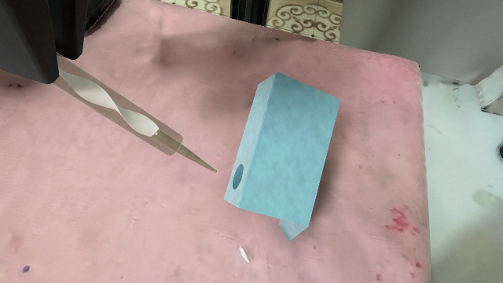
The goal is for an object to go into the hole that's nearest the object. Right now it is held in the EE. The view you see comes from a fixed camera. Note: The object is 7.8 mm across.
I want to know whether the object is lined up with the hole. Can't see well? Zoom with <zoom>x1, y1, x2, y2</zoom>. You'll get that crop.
<zoom>130, 100, 270, 240</zoom>
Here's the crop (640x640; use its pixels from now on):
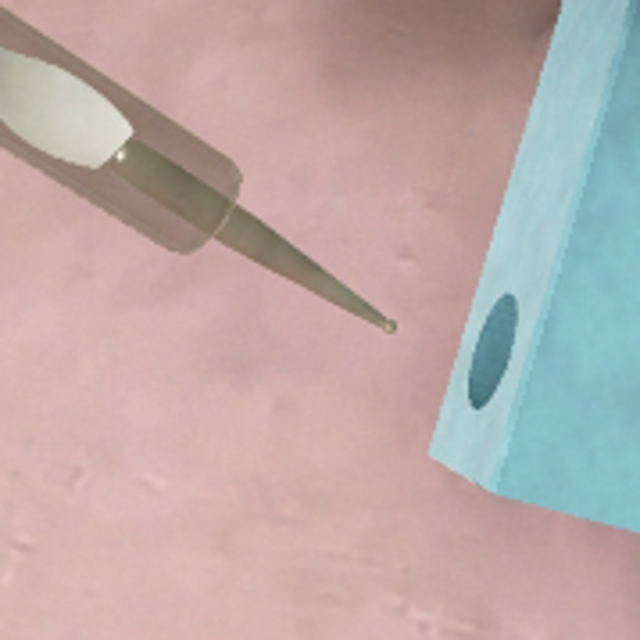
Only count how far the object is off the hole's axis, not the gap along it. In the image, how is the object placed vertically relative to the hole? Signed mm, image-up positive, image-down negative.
-0.7 mm
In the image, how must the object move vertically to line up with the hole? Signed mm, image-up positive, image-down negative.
+0.7 mm
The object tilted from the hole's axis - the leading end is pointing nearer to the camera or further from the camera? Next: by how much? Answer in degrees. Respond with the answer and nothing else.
further, 11°
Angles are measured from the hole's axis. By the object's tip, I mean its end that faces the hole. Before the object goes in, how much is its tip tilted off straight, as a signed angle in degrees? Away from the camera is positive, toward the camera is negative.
+11°
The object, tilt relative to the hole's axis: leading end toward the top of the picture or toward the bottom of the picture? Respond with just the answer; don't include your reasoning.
down
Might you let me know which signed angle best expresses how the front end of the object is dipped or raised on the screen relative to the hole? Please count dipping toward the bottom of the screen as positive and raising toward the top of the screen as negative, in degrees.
+15°
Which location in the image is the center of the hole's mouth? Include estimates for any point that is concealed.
[492, 350]
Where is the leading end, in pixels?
[395, 330]
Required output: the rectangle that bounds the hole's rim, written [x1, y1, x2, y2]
[468, 293, 517, 409]
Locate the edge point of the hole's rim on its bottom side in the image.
[474, 409]
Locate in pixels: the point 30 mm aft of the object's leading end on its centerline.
[50, 107]
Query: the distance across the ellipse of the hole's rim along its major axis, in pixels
121 px
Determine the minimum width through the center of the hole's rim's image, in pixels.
36 px
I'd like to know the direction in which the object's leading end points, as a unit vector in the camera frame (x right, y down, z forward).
[0.72, 0.54, 0.43]
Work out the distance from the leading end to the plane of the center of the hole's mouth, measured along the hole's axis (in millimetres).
8.1 mm
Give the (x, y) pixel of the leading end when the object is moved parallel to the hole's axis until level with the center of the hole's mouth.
[490, 359]
